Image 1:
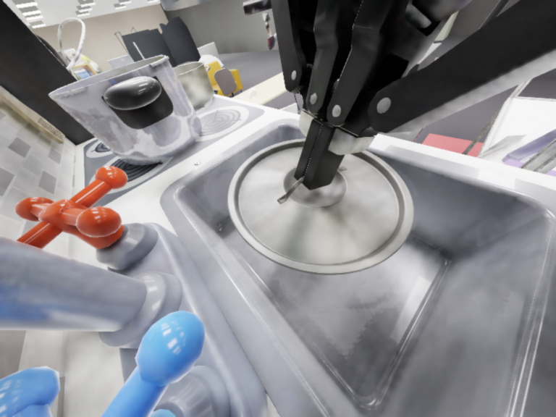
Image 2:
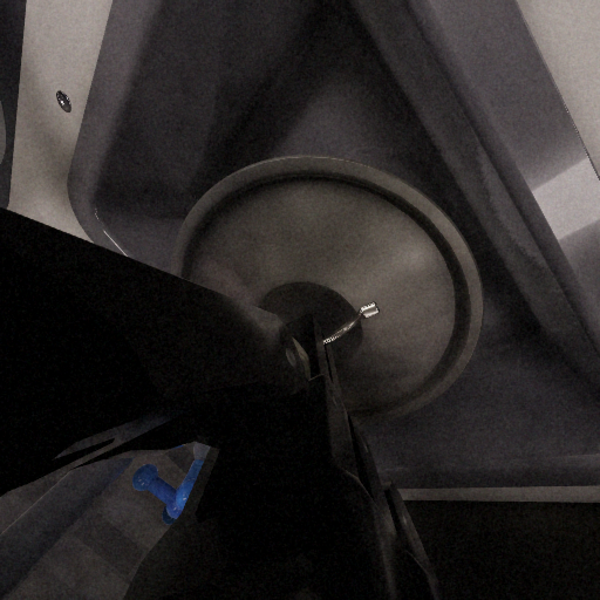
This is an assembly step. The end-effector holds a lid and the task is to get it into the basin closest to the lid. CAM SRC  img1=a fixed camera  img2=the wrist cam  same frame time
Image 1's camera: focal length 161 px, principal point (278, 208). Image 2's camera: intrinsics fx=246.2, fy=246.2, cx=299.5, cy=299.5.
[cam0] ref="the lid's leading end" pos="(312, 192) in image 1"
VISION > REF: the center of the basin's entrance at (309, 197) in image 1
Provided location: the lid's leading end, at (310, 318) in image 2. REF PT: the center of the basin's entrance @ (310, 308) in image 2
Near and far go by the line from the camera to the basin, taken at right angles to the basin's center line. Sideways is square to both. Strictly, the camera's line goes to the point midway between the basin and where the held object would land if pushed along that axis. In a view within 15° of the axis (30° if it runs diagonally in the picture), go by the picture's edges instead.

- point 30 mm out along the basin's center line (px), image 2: (283, 348)
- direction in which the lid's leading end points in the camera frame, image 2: [0.24, -0.49, 0.84]
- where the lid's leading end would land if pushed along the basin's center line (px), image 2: (314, 310)
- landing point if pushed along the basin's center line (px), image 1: (312, 198)

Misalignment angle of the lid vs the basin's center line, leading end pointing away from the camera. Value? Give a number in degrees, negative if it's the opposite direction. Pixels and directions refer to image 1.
0

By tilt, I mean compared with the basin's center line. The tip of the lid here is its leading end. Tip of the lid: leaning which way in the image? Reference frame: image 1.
Left

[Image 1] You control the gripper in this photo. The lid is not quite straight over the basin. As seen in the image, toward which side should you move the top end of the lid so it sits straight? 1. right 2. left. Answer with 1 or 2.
2

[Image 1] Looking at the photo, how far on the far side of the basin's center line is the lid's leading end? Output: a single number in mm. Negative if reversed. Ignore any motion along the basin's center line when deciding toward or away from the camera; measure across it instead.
0

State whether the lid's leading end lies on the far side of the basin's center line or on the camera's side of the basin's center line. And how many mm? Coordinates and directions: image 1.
0 mm

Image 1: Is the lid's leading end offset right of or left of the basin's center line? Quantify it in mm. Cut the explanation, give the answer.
2 mm right

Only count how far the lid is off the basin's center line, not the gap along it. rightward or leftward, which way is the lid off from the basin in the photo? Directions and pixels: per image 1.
rightward

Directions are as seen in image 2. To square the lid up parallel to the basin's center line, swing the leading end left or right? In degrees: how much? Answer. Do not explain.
7 degrees right
